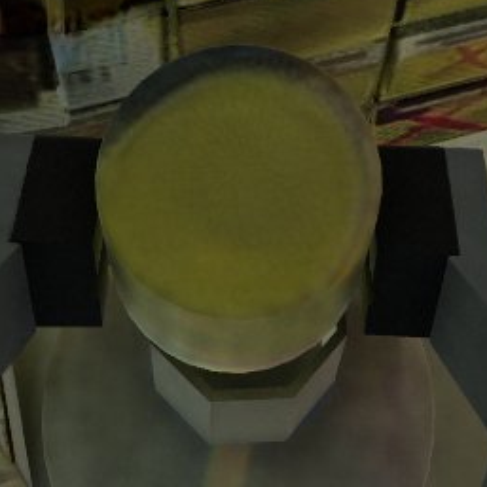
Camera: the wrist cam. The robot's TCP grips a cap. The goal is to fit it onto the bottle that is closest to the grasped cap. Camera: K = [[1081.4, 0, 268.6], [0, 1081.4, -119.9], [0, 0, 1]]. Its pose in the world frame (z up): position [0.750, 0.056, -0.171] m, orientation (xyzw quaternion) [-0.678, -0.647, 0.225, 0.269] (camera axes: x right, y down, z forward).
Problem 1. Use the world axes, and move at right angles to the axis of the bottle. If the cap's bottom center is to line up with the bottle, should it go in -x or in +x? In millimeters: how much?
+x, 5 mm

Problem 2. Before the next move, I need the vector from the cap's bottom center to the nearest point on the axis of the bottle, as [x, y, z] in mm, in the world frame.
[5.0, 1.3, 0.0]

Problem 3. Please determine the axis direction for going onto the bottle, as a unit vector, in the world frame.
[0.00, 0.00, -1.00]

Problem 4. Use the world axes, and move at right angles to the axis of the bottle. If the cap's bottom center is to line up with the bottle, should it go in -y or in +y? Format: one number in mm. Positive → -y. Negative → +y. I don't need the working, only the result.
-1

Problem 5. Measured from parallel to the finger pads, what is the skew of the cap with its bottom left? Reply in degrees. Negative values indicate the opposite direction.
0

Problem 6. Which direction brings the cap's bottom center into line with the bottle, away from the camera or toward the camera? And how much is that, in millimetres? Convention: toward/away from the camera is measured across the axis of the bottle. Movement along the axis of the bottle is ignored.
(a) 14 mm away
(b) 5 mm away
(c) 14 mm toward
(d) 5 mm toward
d

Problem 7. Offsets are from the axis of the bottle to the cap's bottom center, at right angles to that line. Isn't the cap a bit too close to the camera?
No

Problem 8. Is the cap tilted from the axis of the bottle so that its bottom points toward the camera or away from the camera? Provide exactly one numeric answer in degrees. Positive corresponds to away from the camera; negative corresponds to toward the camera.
3

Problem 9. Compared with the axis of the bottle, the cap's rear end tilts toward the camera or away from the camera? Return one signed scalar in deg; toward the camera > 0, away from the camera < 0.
3

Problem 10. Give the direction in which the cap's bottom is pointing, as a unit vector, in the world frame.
[-0.06, 0.01, -1.00]
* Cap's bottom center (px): (236, 240)
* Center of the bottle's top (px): (247, 297)
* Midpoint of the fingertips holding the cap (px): (239, 161)
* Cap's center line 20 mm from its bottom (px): (238, 182)
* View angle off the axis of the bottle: 20°
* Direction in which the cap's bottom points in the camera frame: [-0.03, 0.61, 0.79]
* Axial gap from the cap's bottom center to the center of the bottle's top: 7 mm
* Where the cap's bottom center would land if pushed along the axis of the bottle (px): (235, 261)
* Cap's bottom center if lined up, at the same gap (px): (248, 277)
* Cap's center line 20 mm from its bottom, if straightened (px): (240, 173)
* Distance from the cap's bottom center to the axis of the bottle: 5 mm
